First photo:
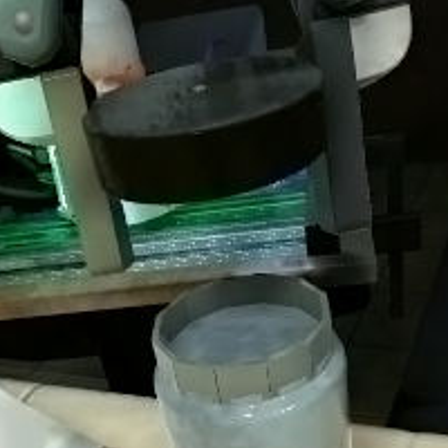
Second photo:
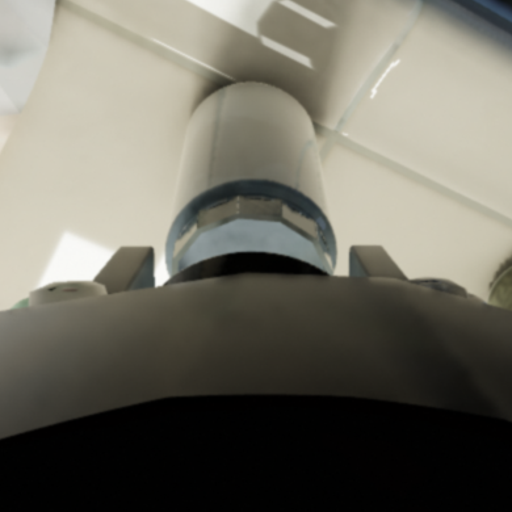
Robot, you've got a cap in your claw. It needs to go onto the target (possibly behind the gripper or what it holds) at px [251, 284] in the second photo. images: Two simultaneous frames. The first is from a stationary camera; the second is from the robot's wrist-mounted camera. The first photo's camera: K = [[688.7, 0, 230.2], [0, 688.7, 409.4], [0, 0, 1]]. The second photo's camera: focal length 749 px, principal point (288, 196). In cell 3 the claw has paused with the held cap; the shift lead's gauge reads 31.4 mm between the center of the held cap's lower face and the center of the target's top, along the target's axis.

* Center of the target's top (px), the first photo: (240, 316)
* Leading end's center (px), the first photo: (212, 157)
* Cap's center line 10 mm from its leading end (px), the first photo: (202, 102)
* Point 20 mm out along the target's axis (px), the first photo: (225, 227)
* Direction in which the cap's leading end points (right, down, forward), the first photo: [0.17, 0.77, 0.62]
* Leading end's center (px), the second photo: (252, 347)
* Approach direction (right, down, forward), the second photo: [-0.05, -0.47, 0.88]
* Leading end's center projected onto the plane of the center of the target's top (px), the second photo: (251, 258)
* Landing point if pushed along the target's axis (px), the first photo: (236, 300)

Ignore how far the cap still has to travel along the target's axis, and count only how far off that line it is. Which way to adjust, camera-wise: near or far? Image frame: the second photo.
Far.

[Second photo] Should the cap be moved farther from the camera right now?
Yes

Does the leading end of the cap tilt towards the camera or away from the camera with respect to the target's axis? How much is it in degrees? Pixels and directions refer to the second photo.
Towards, 1°

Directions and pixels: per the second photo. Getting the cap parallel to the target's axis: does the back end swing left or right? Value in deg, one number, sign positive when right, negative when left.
1

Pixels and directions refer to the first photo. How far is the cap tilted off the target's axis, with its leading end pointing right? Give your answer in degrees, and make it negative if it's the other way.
1

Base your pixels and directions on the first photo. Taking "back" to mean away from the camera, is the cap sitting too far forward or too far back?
too far back

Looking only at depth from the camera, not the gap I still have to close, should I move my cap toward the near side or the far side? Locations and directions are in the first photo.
Toward the near side.
